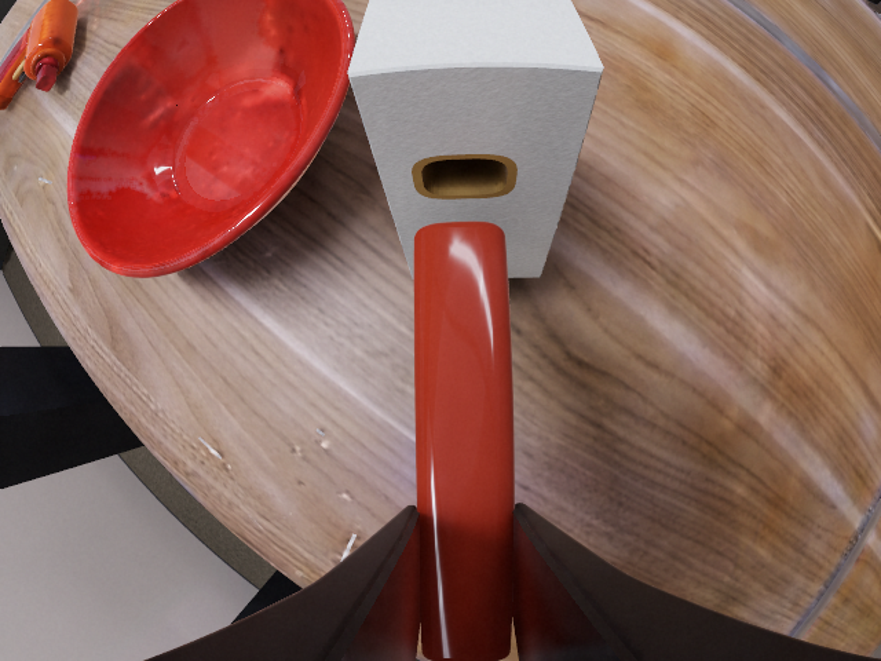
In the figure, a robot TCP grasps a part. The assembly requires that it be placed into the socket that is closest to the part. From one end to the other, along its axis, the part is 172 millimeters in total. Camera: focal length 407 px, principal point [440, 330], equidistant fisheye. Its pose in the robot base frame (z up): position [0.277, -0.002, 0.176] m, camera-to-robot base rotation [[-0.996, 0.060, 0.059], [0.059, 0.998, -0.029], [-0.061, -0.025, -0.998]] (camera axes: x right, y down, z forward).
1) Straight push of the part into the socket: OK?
Not yet. Swing the part's back end 5.8 degrees away from the camera, pivoting on its leading end. Shift the part 1.6 mm right. Then push it straight in.

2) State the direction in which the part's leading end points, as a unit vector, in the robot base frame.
[-0.03, -0.92, -0.38]

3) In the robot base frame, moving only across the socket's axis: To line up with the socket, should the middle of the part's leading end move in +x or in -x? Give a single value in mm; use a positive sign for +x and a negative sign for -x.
-1.6

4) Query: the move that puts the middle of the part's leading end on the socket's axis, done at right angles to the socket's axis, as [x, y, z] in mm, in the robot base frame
[-1.6, 0.1, 0.0]
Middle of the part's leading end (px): [459, 231]
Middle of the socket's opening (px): [464, 178]
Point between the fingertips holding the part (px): [460, 520]
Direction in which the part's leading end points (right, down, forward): [0.00, -0.91, 0.41]
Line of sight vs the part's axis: 52.0 degrees
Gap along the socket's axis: 15.9 mm
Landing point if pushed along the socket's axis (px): [458, 178]
